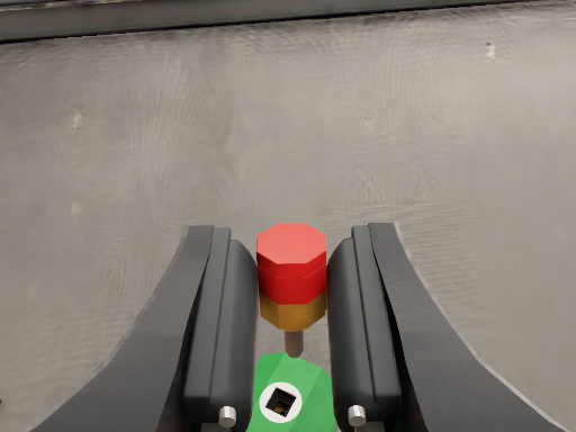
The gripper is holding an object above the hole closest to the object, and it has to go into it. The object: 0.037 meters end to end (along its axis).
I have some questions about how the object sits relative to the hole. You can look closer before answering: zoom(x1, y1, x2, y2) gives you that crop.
zoom(180, 242, 370, 432)
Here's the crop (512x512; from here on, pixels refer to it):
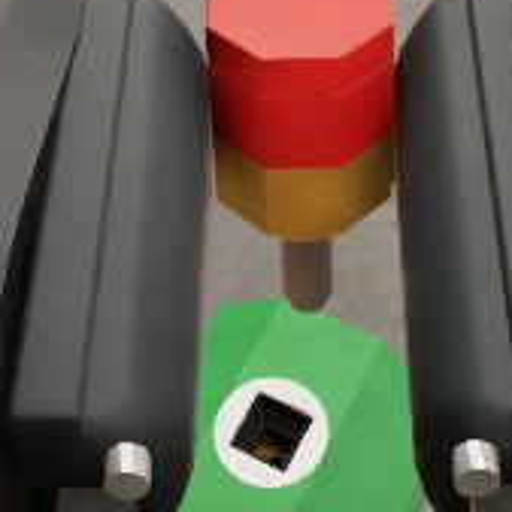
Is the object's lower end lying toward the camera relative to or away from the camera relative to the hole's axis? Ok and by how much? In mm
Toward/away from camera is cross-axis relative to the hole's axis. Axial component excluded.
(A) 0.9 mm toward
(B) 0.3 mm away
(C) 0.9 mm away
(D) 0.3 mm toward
A
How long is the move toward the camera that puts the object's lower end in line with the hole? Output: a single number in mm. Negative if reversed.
-0.9
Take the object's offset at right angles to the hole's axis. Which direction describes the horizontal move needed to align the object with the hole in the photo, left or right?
Left
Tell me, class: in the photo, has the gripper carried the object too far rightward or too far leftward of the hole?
It has carried it too far rightward.
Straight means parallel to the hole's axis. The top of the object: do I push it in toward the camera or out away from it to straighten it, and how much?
In toward the camera, 13 degrees
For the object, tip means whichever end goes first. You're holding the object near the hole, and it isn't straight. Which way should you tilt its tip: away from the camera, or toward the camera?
away
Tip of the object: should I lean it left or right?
Right.
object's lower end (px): (307,301)
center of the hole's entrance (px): (271,431)
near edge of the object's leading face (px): (309,319)
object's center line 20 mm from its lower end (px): (303,149)
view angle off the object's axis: 43°
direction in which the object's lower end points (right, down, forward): [0.03, 0.83, 0.55]
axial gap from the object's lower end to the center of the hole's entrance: 30.1 mm
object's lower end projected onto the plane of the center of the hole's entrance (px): (315,434)
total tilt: 14°
